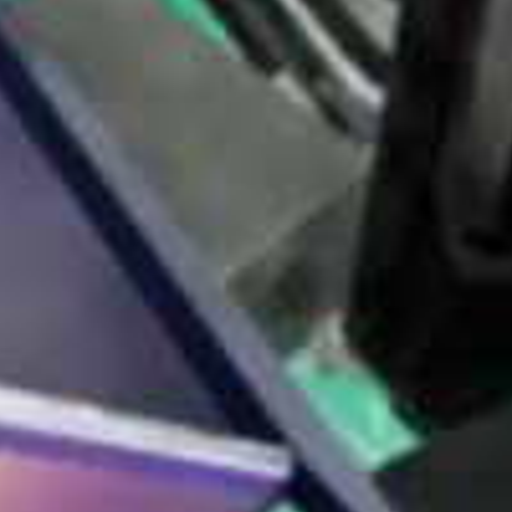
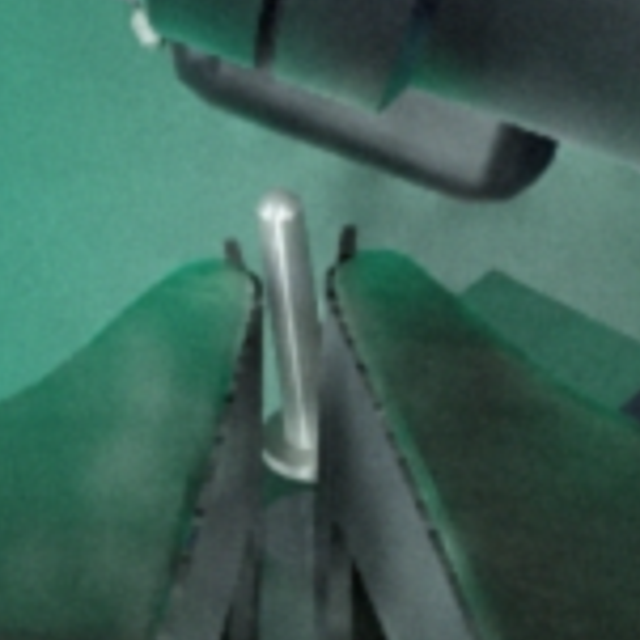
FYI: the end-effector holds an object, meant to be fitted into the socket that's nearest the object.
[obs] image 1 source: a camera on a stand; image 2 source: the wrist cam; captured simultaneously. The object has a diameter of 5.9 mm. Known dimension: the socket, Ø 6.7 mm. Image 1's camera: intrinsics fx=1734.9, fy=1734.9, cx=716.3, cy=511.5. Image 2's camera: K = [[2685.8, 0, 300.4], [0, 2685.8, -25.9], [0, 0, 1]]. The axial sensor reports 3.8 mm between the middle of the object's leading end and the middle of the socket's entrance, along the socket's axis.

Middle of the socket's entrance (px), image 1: (298, 286)
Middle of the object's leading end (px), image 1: (321, 330)
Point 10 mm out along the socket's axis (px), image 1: (389, 359)
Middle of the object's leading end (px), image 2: (315, 460)
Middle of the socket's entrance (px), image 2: (314, 528)
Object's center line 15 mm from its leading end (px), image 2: (286, 259)
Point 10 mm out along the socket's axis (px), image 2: (306, 395)
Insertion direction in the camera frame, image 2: [0.05, 0.86, 0.51]
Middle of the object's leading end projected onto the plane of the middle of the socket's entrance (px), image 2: (318, 509)
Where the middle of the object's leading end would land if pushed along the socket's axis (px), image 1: (287, 303)
